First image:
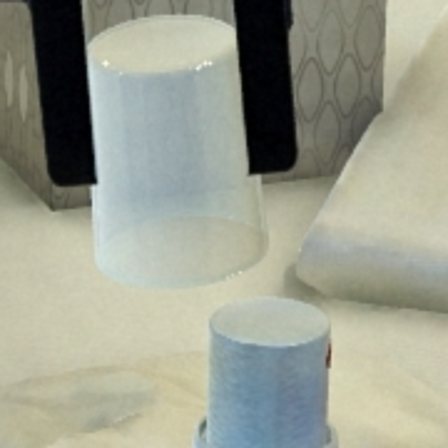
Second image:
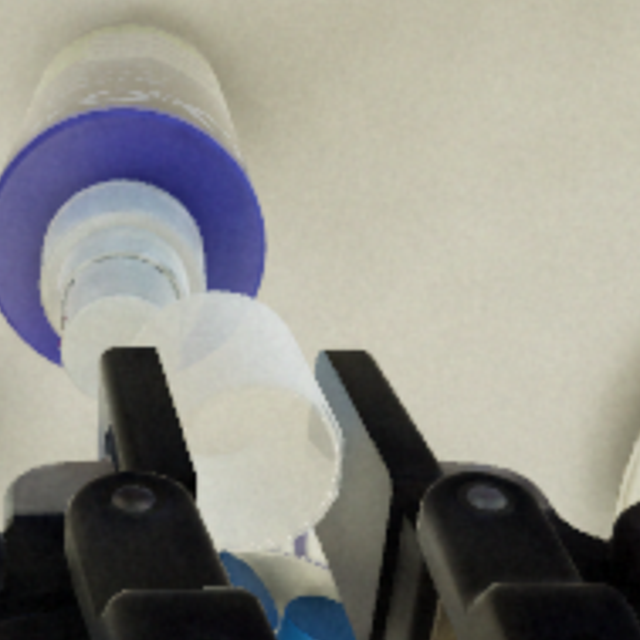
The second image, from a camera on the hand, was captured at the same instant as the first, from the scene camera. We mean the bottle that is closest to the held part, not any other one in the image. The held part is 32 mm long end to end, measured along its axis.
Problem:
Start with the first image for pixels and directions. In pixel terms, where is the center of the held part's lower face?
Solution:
(182, 250)

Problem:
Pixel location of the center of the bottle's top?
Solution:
(270, 319)

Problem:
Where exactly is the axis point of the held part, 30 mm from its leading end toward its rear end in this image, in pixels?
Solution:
(163, 52)

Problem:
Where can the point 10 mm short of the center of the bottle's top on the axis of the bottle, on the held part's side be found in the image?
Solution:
(272, 254)

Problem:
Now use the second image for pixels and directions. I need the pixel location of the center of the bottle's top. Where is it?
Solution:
(120, 351)

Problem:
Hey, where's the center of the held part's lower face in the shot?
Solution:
(212, 378)

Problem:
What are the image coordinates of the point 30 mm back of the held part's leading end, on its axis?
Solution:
(253, 465)

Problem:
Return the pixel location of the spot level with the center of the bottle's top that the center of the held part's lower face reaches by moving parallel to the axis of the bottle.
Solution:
(209, 350)

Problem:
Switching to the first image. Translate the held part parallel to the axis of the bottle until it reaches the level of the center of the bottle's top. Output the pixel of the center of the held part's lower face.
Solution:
(180, 319)

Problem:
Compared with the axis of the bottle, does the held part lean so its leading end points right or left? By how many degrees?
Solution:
right, 7 degrees

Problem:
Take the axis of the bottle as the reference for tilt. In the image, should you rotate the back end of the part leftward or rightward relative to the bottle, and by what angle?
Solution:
Rightward, 7°

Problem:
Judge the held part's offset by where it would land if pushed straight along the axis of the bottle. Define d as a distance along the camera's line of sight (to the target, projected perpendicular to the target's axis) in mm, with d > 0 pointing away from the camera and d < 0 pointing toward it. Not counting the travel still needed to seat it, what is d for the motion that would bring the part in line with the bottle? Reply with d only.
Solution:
1.3

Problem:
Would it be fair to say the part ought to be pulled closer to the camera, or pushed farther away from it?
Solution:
pushed
